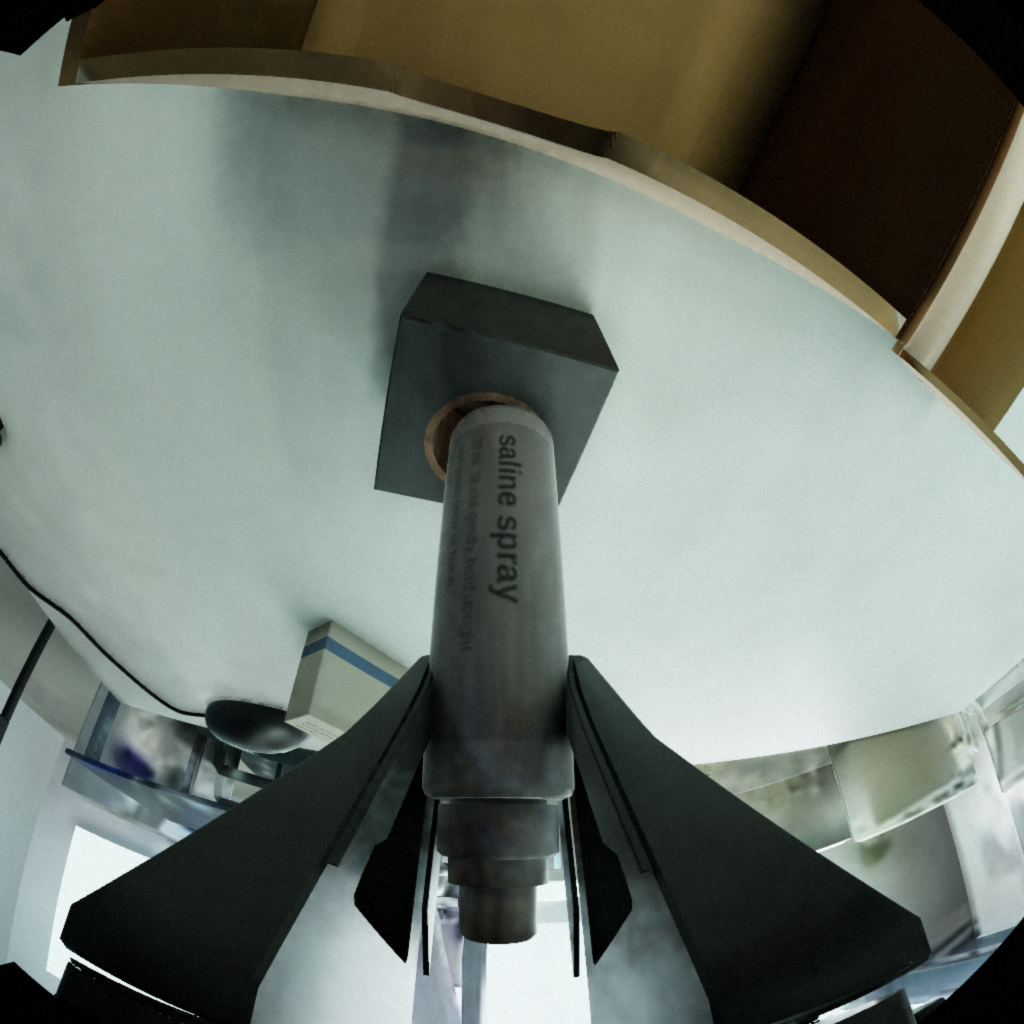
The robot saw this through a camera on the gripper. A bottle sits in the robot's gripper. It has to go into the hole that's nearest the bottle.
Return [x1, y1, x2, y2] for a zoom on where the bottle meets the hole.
[210, 240, 770, 800]
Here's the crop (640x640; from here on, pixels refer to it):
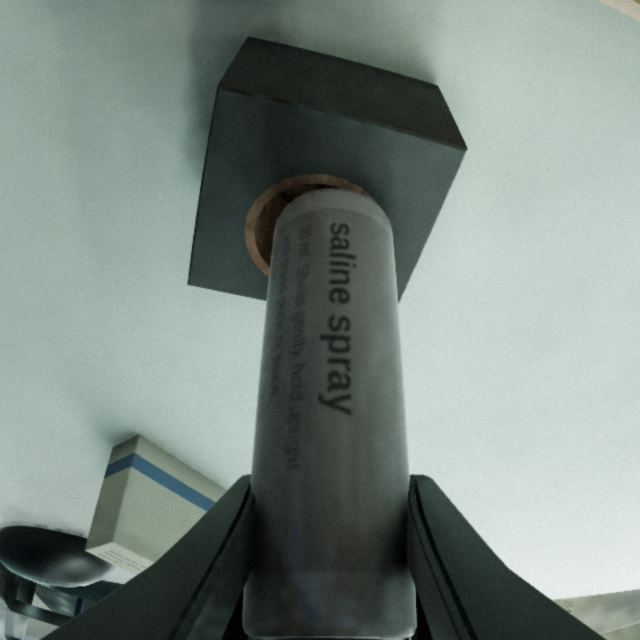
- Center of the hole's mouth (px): (315, 237)
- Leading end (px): (333, 227)
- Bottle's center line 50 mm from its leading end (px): (330, 422)
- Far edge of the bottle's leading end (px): (331, 265)
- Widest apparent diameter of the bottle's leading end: 113 px
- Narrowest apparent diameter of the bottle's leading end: 80 px
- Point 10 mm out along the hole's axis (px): (314, 261)
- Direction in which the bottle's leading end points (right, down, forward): [0.00, -0.80, 0.60]
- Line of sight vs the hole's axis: 34°
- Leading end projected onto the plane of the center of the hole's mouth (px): (333, 222)
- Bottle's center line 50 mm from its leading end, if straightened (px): (330, 392)

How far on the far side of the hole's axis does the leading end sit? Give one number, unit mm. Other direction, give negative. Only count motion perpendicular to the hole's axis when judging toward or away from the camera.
-4.4

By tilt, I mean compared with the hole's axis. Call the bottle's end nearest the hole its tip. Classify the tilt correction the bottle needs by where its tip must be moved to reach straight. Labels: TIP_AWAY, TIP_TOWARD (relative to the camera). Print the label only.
TIP_AWAY

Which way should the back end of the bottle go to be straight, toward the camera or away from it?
Toward the camera, by 11°.
